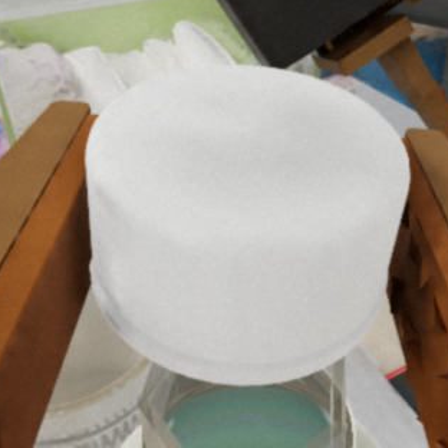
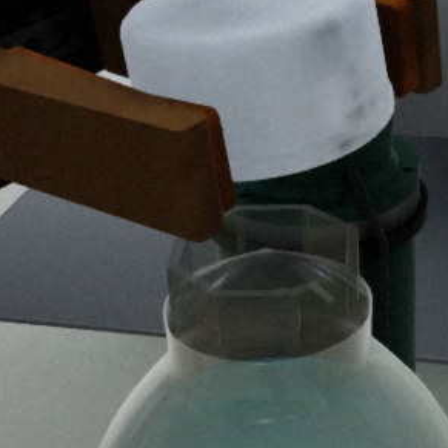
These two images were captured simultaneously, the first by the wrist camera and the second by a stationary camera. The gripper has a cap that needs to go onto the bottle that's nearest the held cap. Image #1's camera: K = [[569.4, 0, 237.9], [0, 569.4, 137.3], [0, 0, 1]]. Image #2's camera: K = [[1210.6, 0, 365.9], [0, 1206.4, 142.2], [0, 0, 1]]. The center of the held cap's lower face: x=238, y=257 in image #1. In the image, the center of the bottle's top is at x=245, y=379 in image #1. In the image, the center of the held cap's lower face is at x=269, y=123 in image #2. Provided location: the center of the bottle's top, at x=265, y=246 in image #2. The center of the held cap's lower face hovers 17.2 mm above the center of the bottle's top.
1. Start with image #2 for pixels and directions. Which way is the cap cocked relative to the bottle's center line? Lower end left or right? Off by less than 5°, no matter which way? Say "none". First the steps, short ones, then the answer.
Lower end at x=269, y=123
10 mm back along its center line: x=254, y=46
If it were straight, that would be at x=264, y=45
The difference has a component of 10.8 px left
At about 8.64 px/mm, that's 10.8 / 8.64 = 1.2 mm
Its back end leans asin(1.2 / 10) = 7° that way, so its lower end points right
Answer: Right
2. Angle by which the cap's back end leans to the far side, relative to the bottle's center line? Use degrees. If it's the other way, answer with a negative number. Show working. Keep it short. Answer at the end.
If it were straight, the cap would be seen about 67° from end-on
It's seen about 66° from end-on
Its back end leans 67 - 66 = 1° to the near side, so its lower end points to the far side
Answer: -1
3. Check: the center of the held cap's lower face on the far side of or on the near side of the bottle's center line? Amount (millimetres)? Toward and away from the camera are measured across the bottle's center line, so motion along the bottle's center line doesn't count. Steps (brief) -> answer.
Image #2: lower end at x=269, y=123, bottle at x=265, y=246
Image #1: lower end at x=238, y=257, bottle at x=245, y=379
Let g be the gap along the axis, d the offset away from image #2's camera, and s the offset to the right in image #2
s ≈ 1.3 mm
In image #2 it looks 14.7 mm out along the axis: 0.88 g + 0.48 d = 14.7
In image #1 it looks 11.9 mm out along the axis: 0.62 g - 0.53 d + 0.58 s = 11.9
Solving: g = 17.2 mm, d = -0.9 mm
Answer: Near side, 0.9 mm
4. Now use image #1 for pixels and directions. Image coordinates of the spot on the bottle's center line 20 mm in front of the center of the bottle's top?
x=240, y=246
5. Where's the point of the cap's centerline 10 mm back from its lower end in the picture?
x=245, y=183
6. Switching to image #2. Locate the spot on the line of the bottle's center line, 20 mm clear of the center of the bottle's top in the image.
x=256, y=100
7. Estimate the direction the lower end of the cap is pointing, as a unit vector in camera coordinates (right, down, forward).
[0.14, 0.89, 0.43]
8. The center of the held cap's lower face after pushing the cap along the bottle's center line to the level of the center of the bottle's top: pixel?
x=276, y=249
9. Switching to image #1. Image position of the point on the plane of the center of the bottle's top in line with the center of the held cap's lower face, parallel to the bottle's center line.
x=242, y=368
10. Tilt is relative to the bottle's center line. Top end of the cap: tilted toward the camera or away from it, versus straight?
Toward
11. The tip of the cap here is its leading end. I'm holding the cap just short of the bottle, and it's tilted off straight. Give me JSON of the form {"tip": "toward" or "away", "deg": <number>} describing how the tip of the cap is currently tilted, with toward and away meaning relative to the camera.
{"tip": "away", "deg": 5}
